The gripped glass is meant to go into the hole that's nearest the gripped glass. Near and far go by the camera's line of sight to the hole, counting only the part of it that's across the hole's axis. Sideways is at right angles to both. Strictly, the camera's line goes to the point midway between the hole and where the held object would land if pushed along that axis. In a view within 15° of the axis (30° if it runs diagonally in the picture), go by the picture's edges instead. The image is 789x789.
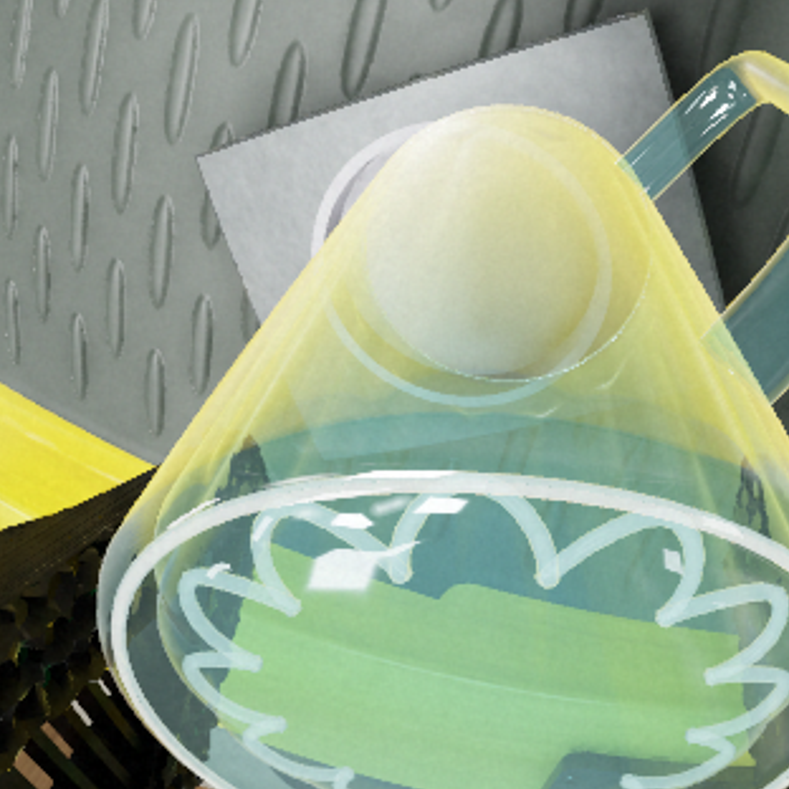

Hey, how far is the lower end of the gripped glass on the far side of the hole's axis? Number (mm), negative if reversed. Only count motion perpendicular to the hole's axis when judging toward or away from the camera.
-14
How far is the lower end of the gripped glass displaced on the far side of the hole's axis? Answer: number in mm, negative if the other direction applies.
-14
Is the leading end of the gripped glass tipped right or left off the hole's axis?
left
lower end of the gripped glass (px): (507, 253)
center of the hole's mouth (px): (456, 274)
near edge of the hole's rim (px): (512, 147)
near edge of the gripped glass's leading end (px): (569, 117)
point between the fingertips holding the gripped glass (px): (495, 490)
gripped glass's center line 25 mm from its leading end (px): (504, 292)
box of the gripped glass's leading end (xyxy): [359, 105, 654, 383]
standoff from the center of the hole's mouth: 7 mm
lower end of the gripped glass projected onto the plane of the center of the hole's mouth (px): (510, 244)
